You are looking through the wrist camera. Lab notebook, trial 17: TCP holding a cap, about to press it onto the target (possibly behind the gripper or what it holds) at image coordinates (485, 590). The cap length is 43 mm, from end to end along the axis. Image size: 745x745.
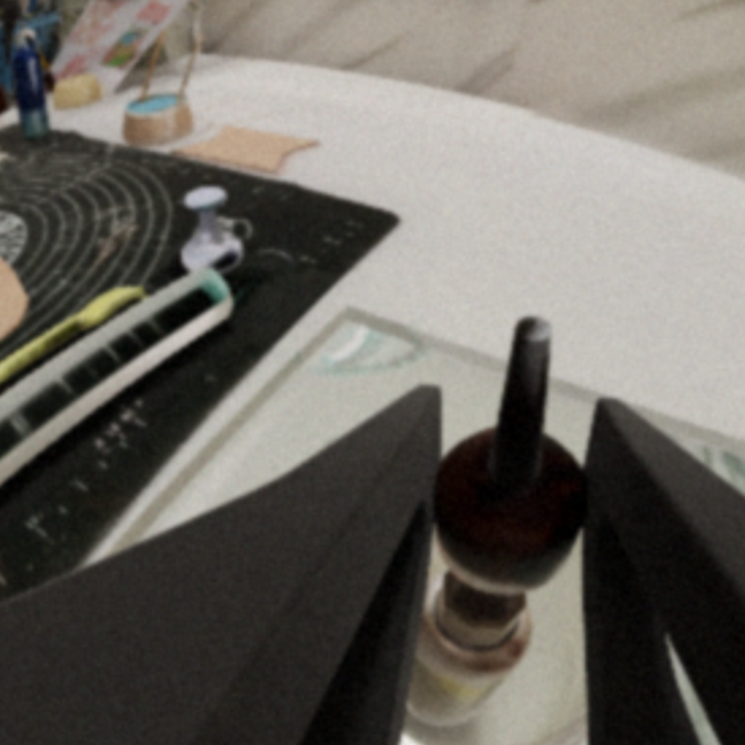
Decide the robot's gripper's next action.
Tilt the cap's tail end 5° to the right and 7° further from the camera, pivoting on its bottom. Then slide it straight on.
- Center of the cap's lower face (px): (504, 534)
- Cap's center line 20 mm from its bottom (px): (514, 463)
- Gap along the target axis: 2.09 cm
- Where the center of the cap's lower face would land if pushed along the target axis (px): (483, 590)
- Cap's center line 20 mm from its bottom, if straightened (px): (534, 453)
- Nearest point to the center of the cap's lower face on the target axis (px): (506, 534)
